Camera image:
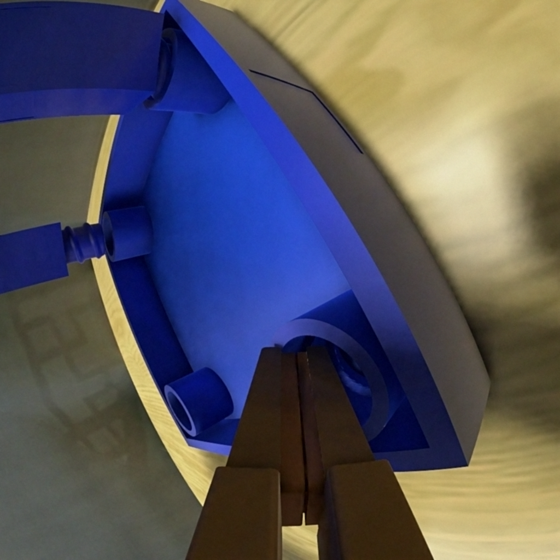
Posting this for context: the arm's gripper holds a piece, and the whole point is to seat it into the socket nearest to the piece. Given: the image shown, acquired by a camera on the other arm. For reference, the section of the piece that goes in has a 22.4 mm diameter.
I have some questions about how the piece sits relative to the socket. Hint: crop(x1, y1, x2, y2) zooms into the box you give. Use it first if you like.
crop(0, 150, 180, 330)
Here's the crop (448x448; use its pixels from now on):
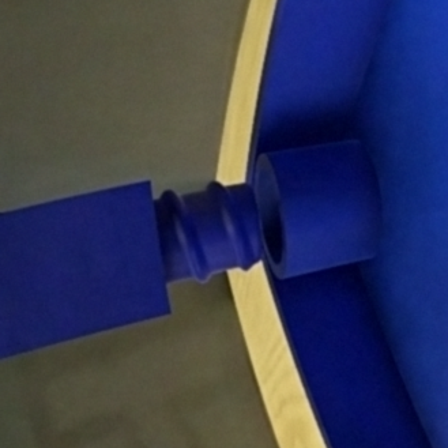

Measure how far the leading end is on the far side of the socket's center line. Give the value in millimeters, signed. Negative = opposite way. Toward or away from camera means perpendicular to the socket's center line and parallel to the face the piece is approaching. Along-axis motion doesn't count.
-1.8

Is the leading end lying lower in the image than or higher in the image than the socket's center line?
lower

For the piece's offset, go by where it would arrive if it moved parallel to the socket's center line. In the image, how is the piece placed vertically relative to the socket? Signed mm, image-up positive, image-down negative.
-0.7 mm

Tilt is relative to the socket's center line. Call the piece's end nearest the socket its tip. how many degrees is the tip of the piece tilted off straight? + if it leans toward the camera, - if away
+2°

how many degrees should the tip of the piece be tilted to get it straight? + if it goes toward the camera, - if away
-2°
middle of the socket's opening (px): [269, 216]
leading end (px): [253, 222]
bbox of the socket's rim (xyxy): [258, 167, 282, 265]
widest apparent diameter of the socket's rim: 99 px
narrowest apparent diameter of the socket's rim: 20 px
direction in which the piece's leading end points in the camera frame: [0.71, -0.22, 0.67]
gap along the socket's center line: 4.7 mm
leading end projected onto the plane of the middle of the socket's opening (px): [271, 219]
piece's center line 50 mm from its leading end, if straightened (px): [62, 268]
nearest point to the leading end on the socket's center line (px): [252, 220]
